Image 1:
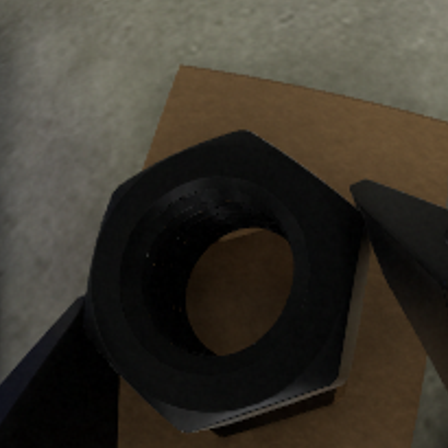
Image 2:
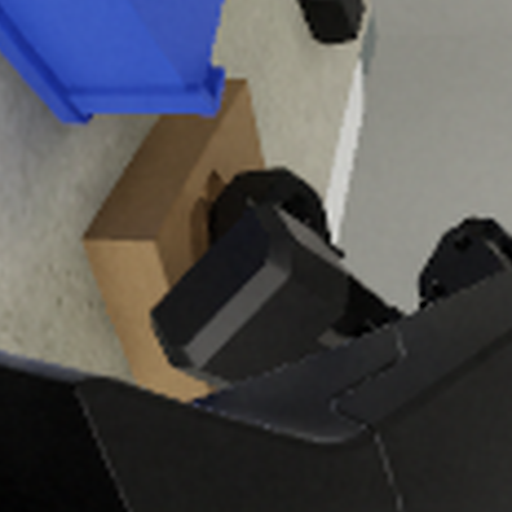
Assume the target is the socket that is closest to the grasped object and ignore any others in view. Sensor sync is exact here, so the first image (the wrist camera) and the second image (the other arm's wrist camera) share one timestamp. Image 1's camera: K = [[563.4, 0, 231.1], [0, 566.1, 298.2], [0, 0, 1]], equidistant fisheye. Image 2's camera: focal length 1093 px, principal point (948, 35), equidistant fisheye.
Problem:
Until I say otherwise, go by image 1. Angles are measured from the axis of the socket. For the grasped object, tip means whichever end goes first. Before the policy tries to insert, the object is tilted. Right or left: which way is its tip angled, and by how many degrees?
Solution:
Right, 16 degrees

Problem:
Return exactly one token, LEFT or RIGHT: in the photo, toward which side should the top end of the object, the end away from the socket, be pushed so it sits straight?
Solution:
RIGHT

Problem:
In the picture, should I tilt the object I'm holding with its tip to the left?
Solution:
Yes

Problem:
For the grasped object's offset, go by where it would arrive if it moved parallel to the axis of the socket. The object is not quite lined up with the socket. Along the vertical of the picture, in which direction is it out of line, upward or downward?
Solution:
Upward

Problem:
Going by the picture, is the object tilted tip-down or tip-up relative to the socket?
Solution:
tip-up

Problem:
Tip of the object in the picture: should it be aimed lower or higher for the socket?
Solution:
lower
